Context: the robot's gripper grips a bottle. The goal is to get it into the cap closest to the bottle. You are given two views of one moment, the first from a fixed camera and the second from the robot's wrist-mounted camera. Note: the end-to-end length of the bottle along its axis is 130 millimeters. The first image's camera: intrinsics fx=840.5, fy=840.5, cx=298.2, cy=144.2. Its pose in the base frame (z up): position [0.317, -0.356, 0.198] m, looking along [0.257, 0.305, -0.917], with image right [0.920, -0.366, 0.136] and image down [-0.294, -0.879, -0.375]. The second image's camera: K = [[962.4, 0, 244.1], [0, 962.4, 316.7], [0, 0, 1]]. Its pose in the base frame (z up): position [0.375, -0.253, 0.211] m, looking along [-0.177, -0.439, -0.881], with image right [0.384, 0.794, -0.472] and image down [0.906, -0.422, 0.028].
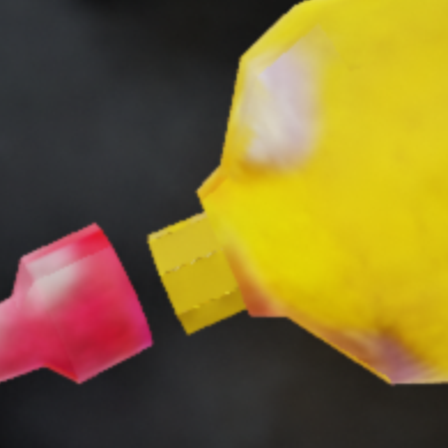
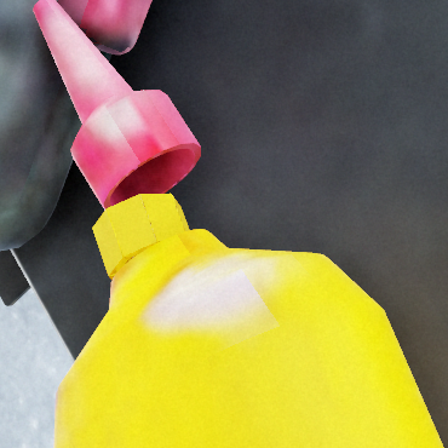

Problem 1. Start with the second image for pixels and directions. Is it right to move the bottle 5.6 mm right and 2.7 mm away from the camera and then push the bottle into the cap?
No. Tilt the bottle's tail end 10 deg right and 10 deg away from the camera, pivoting on its leading end. Then make that move, and push it straight in.
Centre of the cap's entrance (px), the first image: [121, 285]
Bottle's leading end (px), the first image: [167, 284]
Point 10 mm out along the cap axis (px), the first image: [182, 256]
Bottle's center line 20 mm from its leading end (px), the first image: [295, 228]
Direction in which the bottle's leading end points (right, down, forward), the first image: [-0.91, 0.38, -0.13]
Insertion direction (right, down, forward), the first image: [-0.85, 0.37, -0.37]
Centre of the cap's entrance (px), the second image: [152, 178]
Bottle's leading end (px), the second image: [137, 217]
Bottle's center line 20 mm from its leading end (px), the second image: [175, 323]
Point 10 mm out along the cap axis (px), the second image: [182, 227]
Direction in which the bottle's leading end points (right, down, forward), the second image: [-0.34, -0.88, 0.33]
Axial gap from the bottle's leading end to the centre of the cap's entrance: 5.3 mm
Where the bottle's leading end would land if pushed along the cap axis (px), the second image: [121, 191]
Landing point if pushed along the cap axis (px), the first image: [133, 300]
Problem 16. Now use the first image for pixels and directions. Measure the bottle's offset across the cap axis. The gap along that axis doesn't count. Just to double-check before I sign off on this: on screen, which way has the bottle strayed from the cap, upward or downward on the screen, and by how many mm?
Downward, 2.7 mm
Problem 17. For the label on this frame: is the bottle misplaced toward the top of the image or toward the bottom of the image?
Bottom
